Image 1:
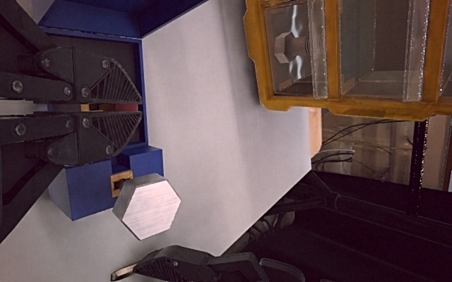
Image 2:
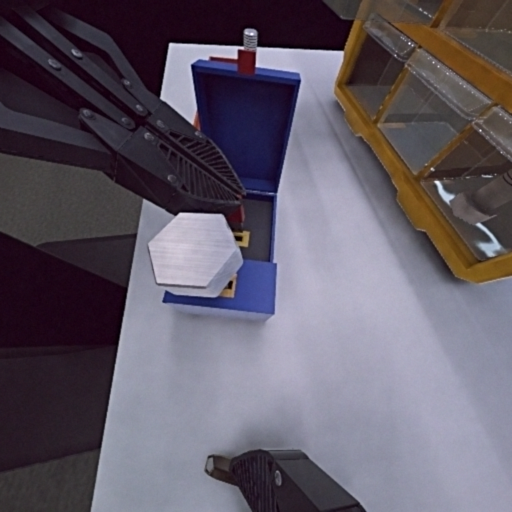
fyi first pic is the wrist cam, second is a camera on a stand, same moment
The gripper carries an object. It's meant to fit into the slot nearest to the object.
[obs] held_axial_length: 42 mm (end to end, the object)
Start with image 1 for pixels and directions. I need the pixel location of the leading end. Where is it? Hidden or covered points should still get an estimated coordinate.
(106, 107)
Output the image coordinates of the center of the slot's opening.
(97, 106)
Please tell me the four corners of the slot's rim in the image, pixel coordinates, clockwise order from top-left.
(88, 102), (106, 101), (107, 110), (89, 112)
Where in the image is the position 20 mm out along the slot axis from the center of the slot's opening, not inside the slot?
(108, 108)
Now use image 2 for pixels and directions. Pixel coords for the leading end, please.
(237, 230)
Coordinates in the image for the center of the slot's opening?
(236, 237)
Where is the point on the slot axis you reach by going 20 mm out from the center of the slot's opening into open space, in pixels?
(235, 226)
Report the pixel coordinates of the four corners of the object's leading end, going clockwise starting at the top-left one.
(232, 228), (243, 229), (242, 233), (231, 231)
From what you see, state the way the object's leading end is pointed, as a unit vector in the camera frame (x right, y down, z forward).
[0.04, 0.48, 0.87]
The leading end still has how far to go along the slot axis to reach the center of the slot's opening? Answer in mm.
12.4 mm
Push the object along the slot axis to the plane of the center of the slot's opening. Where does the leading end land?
(237, 237)
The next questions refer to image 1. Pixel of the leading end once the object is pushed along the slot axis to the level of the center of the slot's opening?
(100, 106)
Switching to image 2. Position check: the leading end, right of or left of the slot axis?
Right
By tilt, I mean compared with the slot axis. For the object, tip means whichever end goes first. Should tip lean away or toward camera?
away
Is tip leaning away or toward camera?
toward
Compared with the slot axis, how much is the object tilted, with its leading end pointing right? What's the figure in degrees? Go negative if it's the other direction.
6
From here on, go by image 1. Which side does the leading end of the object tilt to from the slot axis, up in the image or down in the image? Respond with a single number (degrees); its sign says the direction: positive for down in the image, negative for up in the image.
2
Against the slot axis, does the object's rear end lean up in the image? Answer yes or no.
Yes
